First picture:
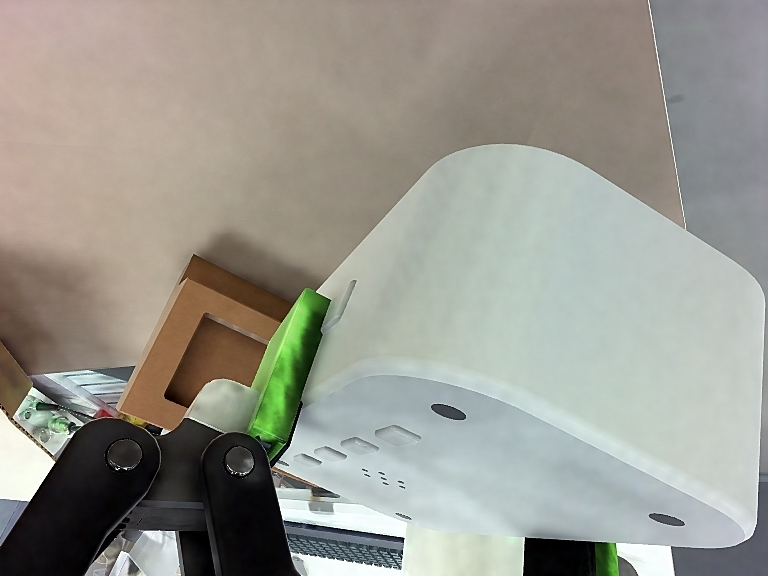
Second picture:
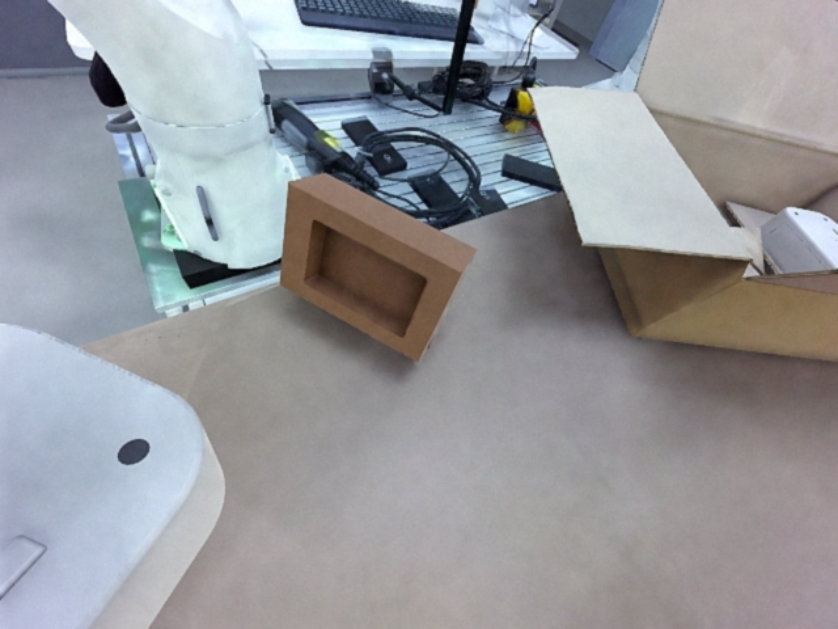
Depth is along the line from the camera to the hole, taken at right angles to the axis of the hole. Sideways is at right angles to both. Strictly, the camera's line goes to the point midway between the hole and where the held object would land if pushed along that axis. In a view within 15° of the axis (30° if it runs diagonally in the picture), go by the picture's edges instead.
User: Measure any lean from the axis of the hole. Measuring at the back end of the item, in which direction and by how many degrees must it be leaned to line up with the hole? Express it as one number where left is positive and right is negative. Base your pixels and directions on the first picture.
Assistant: -3°
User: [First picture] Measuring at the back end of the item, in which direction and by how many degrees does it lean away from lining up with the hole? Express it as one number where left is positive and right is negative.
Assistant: +3°
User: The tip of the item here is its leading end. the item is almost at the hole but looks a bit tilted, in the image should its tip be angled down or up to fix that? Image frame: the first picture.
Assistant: its tip should be angled up.
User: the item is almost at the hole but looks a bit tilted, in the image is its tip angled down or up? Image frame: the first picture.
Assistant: its tip is angled down.
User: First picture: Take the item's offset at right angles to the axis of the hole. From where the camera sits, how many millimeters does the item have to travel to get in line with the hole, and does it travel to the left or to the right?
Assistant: 5.9 mm, to the left
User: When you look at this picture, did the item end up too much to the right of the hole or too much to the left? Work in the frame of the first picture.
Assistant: right
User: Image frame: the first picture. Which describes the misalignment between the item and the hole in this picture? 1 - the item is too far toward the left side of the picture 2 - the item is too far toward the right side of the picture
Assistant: 2
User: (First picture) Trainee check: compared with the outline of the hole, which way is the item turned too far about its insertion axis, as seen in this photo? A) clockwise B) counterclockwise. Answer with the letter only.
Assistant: A
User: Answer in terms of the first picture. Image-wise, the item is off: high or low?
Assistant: Low
